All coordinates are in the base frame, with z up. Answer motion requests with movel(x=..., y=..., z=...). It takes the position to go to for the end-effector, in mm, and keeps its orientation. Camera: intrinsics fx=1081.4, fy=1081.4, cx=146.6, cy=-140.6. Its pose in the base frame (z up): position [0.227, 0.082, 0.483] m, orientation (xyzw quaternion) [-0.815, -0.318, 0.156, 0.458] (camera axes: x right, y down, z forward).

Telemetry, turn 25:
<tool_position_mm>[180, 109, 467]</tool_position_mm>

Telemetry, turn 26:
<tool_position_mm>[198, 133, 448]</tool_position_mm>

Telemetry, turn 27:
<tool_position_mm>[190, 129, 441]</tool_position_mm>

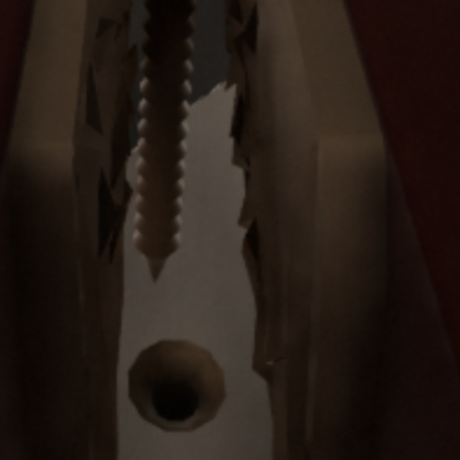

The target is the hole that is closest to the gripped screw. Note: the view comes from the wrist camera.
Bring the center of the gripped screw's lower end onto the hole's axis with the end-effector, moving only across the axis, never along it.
movel(x=194, y=127, z=441)
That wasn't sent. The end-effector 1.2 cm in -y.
movel(x=190, y=117, z=441)
